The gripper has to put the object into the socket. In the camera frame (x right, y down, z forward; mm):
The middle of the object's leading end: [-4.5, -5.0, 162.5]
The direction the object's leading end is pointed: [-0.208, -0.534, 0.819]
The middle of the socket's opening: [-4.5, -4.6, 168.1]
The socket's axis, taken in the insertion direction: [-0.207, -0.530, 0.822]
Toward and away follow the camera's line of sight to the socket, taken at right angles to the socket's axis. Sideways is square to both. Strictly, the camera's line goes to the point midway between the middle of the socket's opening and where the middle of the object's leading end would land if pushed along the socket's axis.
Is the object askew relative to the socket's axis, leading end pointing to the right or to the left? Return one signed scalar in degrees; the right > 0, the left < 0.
0

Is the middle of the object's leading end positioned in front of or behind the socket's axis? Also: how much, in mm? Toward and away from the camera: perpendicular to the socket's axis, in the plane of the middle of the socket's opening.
3.5 mm in front

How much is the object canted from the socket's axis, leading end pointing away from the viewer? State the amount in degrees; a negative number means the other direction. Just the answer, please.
0
